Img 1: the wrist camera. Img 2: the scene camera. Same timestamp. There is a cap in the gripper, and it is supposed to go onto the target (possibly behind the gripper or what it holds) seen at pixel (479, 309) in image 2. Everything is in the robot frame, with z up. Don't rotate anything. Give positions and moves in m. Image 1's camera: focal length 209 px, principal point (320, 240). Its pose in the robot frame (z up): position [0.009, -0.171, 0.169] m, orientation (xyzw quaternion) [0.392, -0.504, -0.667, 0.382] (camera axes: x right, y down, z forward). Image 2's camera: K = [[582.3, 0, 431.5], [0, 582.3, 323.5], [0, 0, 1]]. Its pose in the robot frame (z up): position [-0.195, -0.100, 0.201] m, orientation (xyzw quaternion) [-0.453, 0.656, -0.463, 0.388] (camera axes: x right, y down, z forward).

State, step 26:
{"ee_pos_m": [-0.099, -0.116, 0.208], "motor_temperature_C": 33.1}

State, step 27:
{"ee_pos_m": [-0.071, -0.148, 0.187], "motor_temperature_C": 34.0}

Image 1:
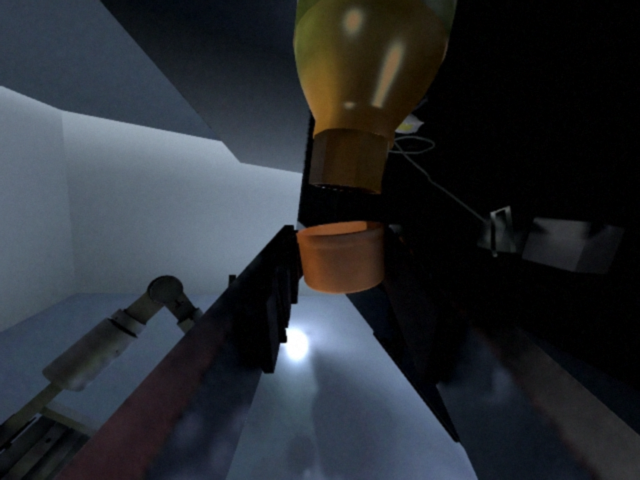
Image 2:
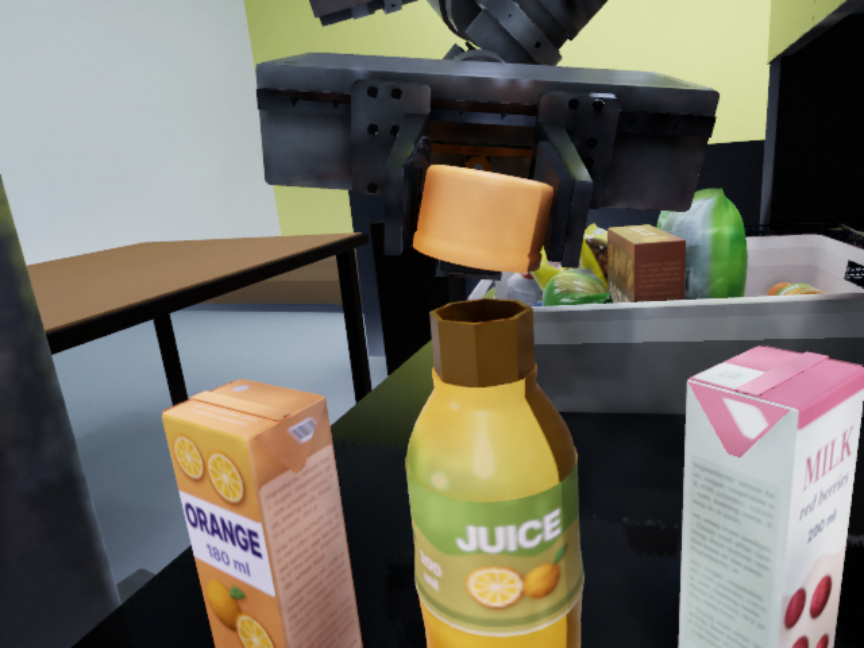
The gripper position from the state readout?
[-0.071, -0.148, 0.187]
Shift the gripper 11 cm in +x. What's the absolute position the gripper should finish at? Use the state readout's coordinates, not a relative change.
[0.039, -0.148, 0.187]
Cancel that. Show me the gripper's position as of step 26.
[-0.099, -0.116, 0.208]
